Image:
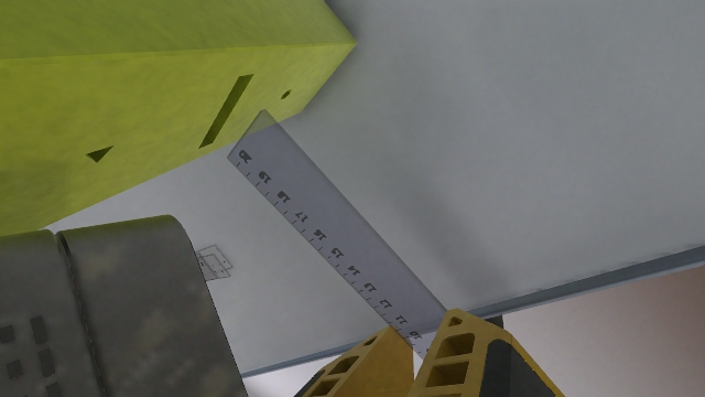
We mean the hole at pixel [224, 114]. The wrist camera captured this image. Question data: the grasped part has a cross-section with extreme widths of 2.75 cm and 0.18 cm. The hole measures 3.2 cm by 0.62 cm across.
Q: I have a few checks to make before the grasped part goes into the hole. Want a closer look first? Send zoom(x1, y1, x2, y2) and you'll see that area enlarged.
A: zoom(150, 0, 450, 300)
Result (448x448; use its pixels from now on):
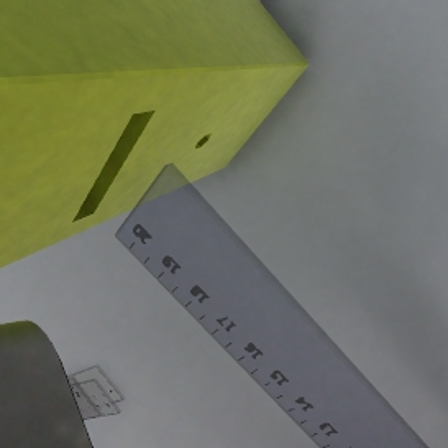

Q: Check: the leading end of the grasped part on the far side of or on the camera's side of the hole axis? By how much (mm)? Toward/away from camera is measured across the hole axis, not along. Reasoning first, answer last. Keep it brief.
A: Leading end at [140, 201], hole at [110, 170]
Gap along the axis ≈ 4.8 mm
Pushed straight in, it lands at [125, 185]
Its miss has a component of 20.5 px away from the camera
Scale that way ≈ 1.67 px/mm
Offset = 20.5 / 1.67 = 12.3 mm
Final answer: far side, 12.3 mm

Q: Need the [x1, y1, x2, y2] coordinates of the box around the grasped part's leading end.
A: [113, 161, 171, 235]

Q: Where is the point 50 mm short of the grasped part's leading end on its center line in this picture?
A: [282, 352]

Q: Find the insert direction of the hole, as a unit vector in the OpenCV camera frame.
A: [-0.67, -0.73, -0.15]

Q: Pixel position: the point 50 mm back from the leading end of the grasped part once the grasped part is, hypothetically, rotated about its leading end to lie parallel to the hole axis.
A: [283, 353]

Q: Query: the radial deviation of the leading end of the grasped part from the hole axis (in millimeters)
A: 12.3 mm
